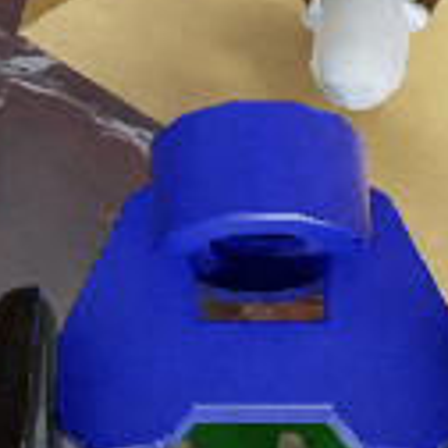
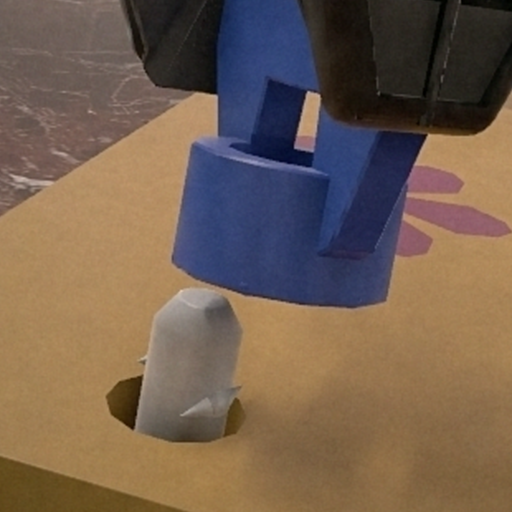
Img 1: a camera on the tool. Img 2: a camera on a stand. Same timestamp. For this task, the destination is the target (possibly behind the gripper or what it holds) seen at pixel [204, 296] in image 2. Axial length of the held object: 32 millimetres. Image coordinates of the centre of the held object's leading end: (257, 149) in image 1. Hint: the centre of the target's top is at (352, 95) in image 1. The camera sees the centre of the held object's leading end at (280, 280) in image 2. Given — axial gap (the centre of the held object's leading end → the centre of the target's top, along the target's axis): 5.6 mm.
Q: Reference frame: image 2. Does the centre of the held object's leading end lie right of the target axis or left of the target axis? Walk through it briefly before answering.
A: Leading end at (280, 280), target at (204, 296)
Gap along the axis ≈ 5.6 mm
Pushed straight on, it lands at (269, 332)
Its miss has a component of 71.2 px right
Scale that way ≈ 9.95 px/mm
Offset = 71.2 / 9.95 = 7.2 mm
Final answer: right
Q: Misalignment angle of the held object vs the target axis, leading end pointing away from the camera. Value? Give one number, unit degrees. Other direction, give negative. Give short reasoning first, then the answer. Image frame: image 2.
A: If it were straight, the held object would be seen about 68° from end-on
It's seen about 79° from end-on
Its back end leans 79 - 68 = 11° away from the camera, so its leading end points toward the camera
Final answer: -11
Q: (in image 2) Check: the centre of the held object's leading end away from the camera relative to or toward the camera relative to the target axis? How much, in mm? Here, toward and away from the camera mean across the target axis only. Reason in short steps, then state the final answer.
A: Image 2: leading end at (280, 280), target at (204, 296)
Image 1: leading end at (257, 149), target at (352, 95)
Let g be the gap along the axis, d the offset away from image 2's camera, and s the offset to the right in image 2
s ≈ 7.2 mm
In image 2 it looks 2.8 mm out along the axis: 0.92 g + 0.4 d - 0.01 s = 2.8
In image 1 it looks -8.5 mm across the axis (right is positive): 0.88 d - 0.47 s = -8.5
Solving: g = 5.6 mm, d = -5.8 mm
Final answer: 5.8 mm toward
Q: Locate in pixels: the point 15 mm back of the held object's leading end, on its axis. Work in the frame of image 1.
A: (259, 289)
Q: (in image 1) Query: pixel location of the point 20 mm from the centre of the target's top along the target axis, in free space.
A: (325, 272)
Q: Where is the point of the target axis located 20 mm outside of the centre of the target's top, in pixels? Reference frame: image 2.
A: (237, 112)
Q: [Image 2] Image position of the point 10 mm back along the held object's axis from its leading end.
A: (298, 181)
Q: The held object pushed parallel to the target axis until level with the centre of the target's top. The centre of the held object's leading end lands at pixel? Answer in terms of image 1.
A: (266, 103)
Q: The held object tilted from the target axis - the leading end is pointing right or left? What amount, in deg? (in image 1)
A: 10° left
